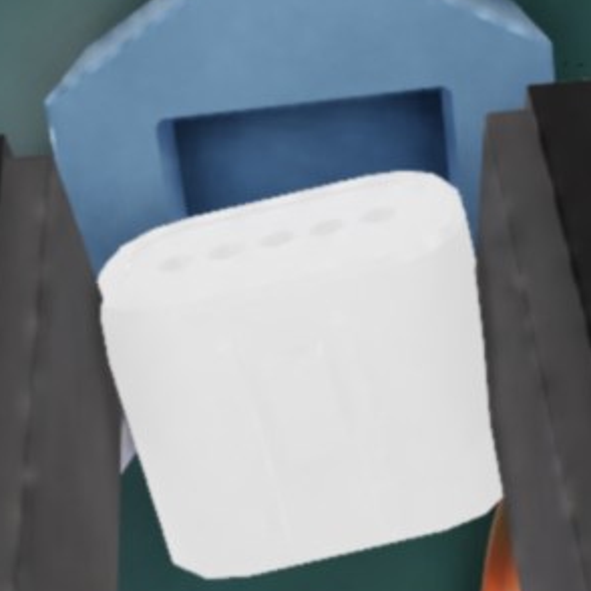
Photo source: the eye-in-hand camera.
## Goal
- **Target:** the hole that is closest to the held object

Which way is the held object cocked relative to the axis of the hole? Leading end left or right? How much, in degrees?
0°
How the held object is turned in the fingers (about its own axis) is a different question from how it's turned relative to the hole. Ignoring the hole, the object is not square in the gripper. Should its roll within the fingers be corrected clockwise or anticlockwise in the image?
Clockwise
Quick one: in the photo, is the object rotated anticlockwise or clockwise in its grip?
It's rotated anticlockwise in its grip.
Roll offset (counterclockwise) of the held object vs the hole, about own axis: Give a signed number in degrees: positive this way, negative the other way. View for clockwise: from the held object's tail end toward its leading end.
7
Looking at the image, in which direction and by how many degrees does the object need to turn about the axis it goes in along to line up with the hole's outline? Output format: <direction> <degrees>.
clockwise 7
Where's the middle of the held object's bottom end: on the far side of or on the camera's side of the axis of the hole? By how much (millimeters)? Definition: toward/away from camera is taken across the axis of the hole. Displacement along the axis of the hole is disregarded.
Far side, 2.3 mm
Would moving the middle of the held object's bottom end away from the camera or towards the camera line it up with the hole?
Towards
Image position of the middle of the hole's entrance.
(316, 212)
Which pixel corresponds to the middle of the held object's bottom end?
(309, 313)
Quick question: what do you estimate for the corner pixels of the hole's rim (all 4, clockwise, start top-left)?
(154, 120), (451, 85), (471, 299), (188, 334)
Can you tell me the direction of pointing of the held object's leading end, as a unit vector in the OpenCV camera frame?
[-0.06, -0.27, 0.96]
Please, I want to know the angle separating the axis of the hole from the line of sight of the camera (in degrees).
20°
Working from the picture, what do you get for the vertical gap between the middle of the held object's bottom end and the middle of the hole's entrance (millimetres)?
20.2 mm
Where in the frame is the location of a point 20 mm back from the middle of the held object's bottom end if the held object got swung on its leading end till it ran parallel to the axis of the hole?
(310, 426)
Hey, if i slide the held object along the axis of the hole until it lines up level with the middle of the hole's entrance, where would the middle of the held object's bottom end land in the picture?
(308, 232)
